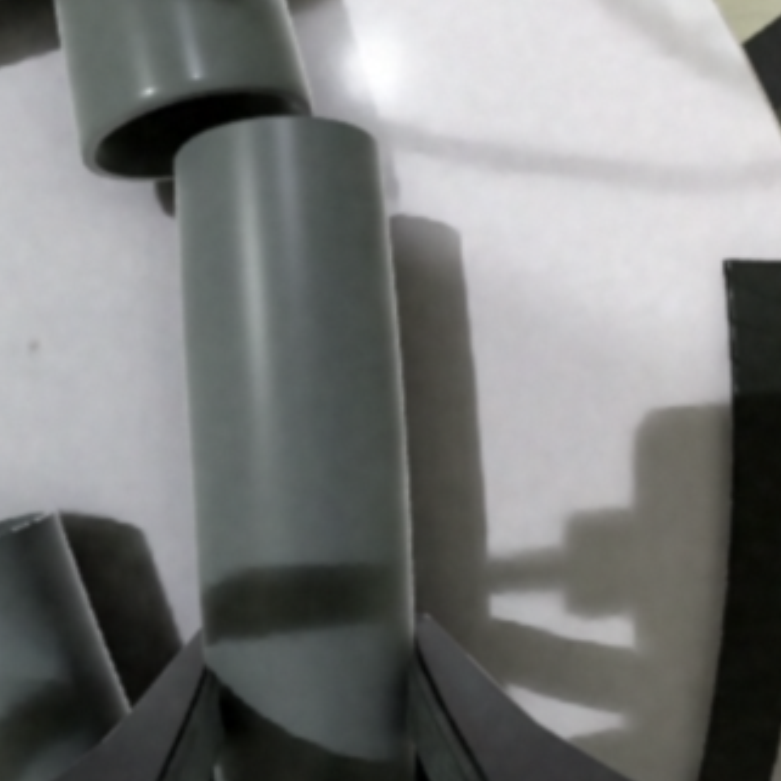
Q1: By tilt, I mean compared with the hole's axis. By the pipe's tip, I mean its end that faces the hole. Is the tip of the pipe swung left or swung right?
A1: It's swung right.
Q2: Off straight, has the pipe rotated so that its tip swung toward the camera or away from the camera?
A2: Away from the camera
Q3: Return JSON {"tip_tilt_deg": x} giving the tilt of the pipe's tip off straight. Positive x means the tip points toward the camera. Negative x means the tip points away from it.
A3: {"tip_tilt_deg": -3}
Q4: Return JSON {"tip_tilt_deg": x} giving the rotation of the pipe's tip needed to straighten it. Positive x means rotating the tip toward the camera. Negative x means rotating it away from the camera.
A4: {"tip_tilt_deg": 3}
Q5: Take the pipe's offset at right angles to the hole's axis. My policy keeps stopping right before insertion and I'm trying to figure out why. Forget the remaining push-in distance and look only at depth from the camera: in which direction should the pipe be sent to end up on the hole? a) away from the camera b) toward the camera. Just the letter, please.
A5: a
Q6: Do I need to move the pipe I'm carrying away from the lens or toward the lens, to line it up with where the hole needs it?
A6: I need to move it away from the lens.
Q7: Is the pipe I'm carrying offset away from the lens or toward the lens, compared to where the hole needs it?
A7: It's offset toward the lens.
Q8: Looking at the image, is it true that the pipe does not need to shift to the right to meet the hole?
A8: Yes
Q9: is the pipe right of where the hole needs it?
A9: yes
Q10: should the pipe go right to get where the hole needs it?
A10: no
